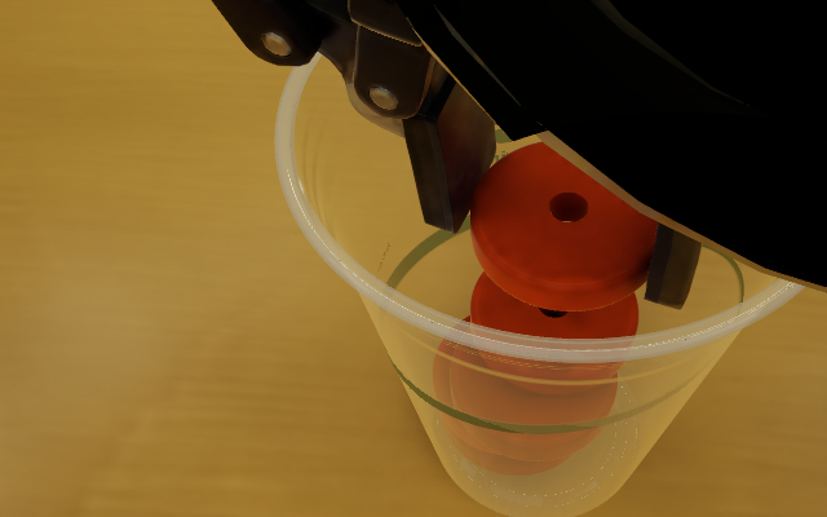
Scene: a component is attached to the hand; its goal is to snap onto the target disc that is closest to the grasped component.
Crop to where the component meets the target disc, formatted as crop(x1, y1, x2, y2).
crop(400, 120, 760, 480)
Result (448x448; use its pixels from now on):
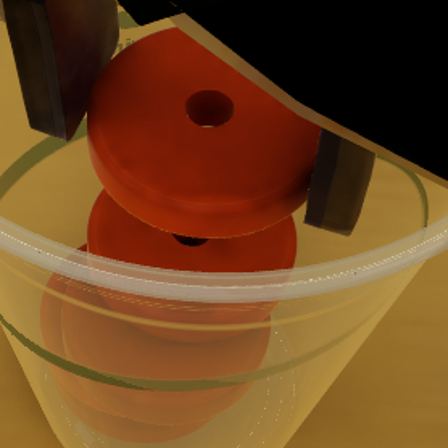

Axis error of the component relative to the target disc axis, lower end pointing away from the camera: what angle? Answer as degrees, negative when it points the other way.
1

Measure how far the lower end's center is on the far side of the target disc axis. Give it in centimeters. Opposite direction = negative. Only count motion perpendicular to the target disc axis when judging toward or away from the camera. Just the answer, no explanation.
-0.32

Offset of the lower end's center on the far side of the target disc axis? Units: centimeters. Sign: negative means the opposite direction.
-0.32

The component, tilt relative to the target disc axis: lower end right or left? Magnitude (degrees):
0°

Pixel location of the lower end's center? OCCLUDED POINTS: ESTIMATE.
(206, 144)

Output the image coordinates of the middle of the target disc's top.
(191, 228)

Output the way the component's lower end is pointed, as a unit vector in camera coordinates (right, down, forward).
[0.06, 0.60, 0.80]

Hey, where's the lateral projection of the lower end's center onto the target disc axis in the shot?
(202, 128)

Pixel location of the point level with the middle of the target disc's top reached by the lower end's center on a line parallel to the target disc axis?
(194, 243)
